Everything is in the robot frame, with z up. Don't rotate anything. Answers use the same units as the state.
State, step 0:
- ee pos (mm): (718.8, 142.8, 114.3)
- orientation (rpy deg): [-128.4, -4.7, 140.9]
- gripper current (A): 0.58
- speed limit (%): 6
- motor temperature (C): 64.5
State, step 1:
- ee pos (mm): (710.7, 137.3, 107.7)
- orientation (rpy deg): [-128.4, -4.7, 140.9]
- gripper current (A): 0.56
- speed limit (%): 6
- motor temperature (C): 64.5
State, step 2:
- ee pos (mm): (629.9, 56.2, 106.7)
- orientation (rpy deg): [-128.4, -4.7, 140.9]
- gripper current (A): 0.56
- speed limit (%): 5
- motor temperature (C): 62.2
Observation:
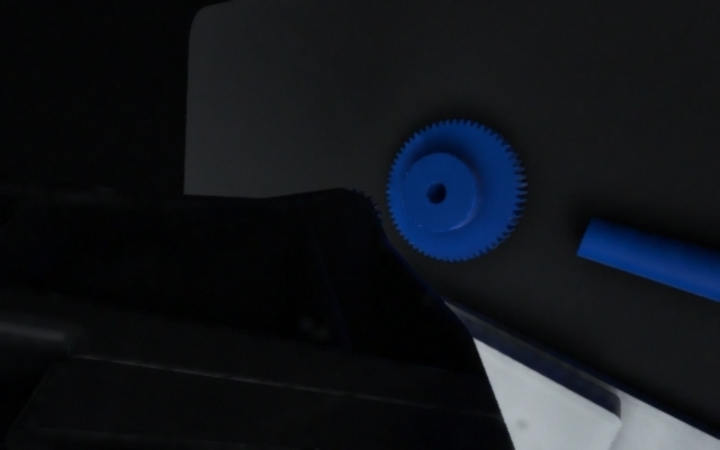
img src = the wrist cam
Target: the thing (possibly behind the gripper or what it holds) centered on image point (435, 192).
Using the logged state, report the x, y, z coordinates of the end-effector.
(629.9, 56.2, 106.7)
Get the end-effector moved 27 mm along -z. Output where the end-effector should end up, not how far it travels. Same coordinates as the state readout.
(629.9, 56.2, 79.7)
